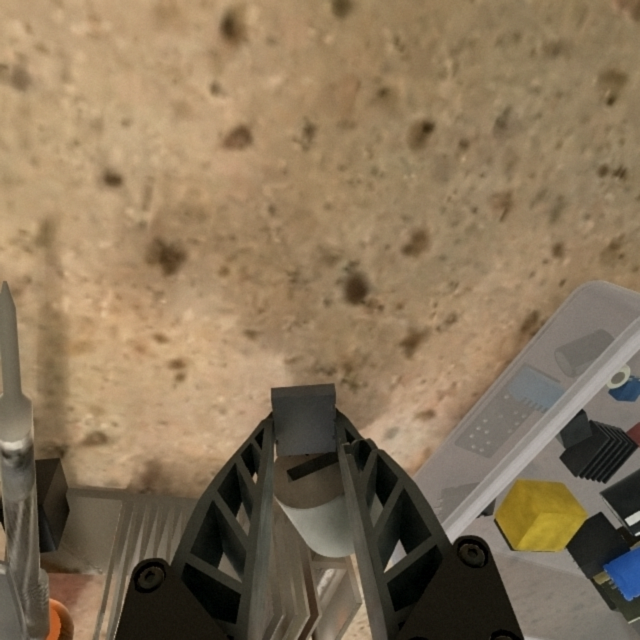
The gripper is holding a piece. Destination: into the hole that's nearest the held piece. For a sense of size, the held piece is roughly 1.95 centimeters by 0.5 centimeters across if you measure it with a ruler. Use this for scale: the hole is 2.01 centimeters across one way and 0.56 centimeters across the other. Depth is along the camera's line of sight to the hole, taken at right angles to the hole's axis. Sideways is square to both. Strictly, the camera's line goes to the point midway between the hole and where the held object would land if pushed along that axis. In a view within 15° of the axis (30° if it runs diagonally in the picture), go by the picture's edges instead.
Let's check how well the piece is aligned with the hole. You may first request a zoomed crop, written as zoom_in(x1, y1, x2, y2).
zoom_in(220, 350, 370, 500)
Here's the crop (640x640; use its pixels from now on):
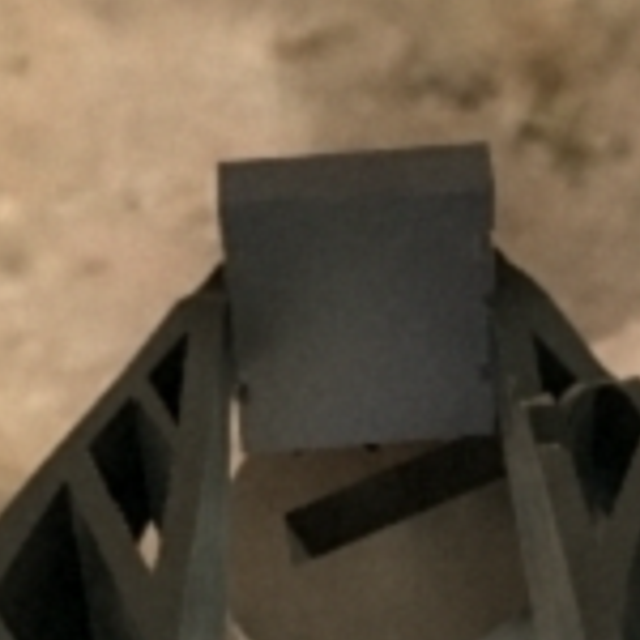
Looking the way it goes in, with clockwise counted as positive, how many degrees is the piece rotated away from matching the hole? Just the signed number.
+6
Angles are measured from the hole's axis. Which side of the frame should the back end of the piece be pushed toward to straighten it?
Left
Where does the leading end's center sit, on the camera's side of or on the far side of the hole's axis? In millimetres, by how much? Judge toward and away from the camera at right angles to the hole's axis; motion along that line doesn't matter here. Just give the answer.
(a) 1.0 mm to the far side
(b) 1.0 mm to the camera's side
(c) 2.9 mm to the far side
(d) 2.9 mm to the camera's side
c
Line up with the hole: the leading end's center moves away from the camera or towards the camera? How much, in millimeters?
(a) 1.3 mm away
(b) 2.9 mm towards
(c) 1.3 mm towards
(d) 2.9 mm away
b
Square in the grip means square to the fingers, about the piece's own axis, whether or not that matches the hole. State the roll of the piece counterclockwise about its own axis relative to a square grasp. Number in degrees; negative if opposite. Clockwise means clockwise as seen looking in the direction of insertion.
1
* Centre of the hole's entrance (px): (404, 490)
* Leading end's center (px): (367, 447)
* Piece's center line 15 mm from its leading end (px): (360, 309)
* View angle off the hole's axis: 44 deg
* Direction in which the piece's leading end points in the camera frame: [0.02, 0.84, 0.54]
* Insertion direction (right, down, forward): [0.36, 0.78, 0.52]
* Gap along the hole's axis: 3.2 mm
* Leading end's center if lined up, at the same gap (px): (389, 464)
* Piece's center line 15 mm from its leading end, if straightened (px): (291, 321)
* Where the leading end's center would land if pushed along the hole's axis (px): (381, 473)
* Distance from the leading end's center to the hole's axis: 3.0 mm
